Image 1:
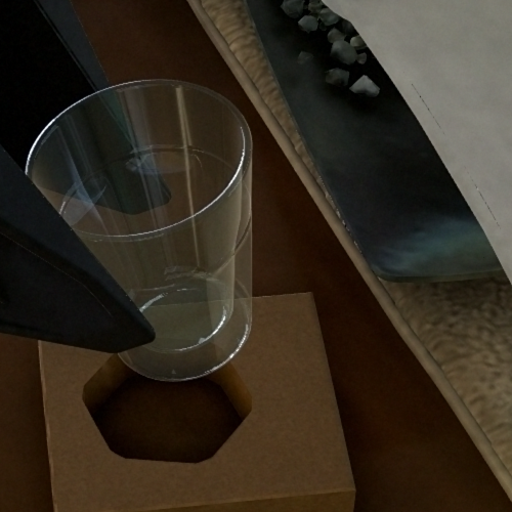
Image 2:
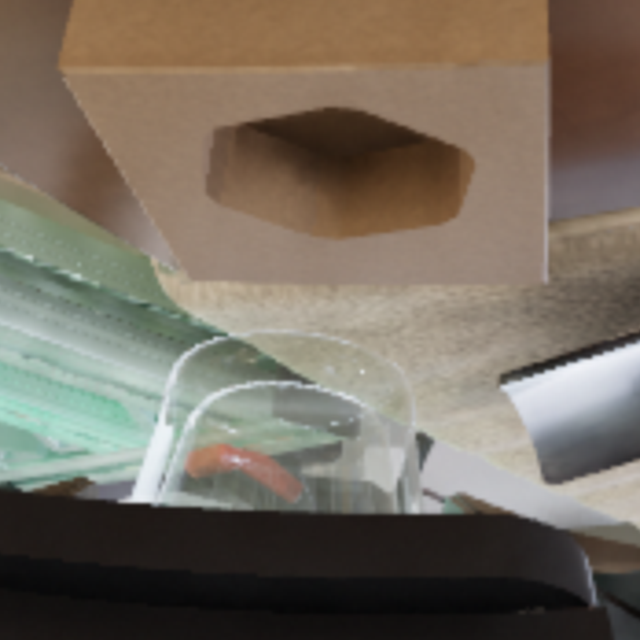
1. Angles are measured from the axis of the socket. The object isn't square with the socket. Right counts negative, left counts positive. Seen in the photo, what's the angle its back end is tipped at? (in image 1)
10°
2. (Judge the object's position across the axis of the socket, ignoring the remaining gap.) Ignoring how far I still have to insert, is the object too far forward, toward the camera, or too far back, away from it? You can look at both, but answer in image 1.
It's too far forward.
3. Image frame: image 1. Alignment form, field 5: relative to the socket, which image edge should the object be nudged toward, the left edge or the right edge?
Left edge
